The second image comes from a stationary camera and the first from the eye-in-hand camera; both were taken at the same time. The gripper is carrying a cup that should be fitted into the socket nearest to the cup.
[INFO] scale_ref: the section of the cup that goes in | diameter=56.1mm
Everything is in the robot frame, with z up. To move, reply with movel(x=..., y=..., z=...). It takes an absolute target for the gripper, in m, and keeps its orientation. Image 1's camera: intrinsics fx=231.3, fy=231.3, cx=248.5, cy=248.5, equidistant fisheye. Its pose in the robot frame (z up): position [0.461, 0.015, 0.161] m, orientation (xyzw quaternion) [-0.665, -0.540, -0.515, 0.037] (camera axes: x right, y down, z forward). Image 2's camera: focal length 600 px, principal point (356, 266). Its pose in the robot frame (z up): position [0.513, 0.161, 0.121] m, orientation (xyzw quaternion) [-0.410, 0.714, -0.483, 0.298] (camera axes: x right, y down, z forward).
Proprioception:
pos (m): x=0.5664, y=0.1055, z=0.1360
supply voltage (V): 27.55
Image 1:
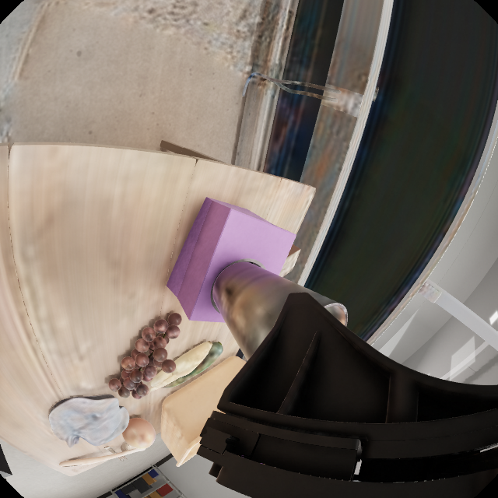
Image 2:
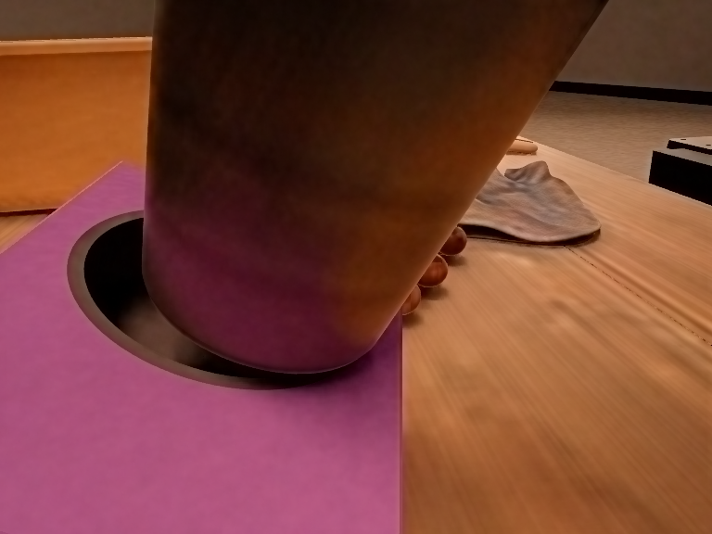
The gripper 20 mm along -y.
movel(x=0.5664, y=0.0855, z=0.1360)
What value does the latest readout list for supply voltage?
27.55 V
